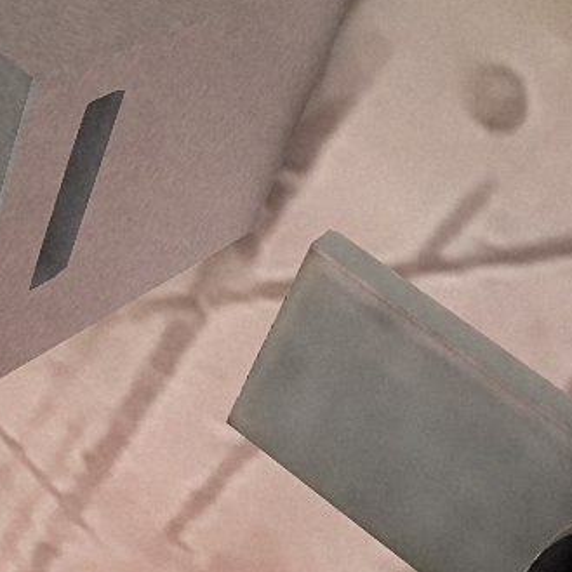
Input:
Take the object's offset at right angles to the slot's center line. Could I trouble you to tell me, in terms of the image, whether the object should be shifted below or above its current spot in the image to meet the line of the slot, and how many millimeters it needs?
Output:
Below, 2.3 mm
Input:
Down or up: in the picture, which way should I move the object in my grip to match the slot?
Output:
down
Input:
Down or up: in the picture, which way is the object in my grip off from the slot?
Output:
up
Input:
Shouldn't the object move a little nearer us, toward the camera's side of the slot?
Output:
No
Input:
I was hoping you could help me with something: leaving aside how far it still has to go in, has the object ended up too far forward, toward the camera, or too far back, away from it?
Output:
forward
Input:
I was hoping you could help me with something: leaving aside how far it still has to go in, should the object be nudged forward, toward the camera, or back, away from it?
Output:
back
